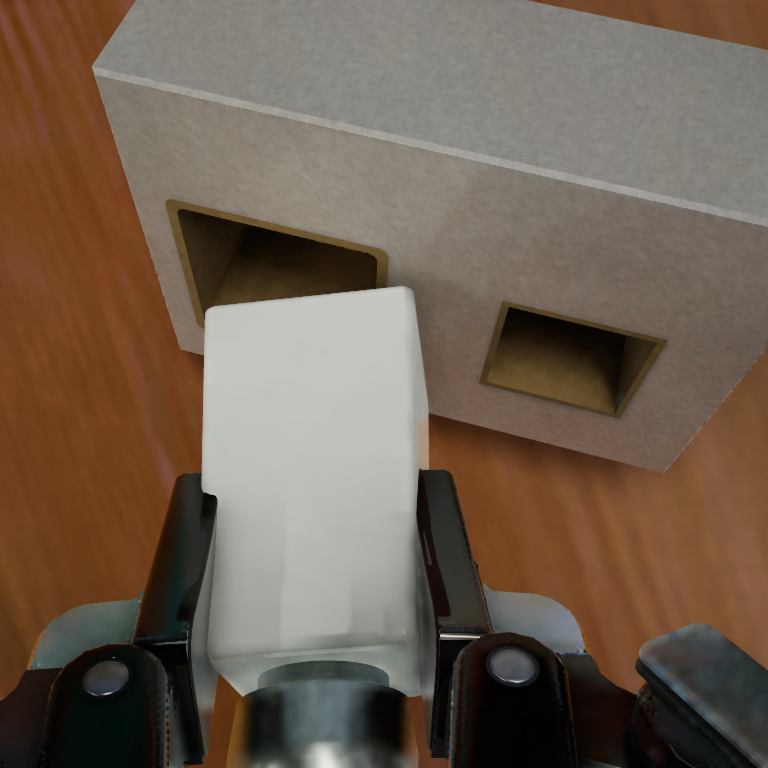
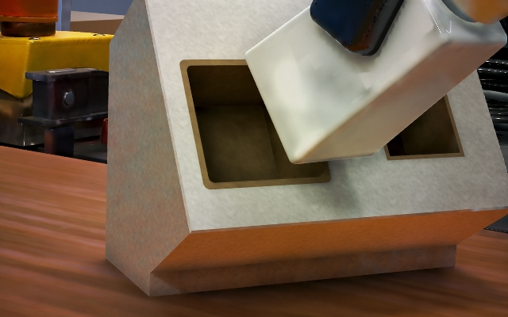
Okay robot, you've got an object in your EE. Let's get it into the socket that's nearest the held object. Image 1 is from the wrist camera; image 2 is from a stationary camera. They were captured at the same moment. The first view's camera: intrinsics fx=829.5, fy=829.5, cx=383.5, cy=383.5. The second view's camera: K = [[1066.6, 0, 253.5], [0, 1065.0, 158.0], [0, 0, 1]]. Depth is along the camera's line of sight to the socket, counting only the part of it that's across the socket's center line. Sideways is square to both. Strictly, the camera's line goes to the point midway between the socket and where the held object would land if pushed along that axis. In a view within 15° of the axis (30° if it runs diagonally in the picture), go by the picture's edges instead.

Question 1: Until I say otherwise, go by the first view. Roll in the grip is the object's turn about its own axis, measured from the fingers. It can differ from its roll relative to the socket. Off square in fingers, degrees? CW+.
-9°

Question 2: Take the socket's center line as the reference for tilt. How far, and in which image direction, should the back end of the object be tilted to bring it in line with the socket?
15° to the left

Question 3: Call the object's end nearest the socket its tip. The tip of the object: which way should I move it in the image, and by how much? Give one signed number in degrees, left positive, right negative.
-15°

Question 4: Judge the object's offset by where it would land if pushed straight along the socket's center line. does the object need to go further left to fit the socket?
yes

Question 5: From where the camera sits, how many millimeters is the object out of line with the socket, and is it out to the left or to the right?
11.6 mm, to the right

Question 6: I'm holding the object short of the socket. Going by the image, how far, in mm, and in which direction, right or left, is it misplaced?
11.6 mm, right

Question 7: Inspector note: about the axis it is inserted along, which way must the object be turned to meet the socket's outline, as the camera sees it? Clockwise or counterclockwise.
clockwise

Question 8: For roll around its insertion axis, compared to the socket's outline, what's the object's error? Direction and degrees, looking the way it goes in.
Counterclockwise 10°

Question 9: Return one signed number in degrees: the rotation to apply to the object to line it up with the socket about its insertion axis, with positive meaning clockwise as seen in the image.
10

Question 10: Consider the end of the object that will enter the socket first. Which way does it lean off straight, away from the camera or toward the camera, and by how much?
Away from the camera, 9°
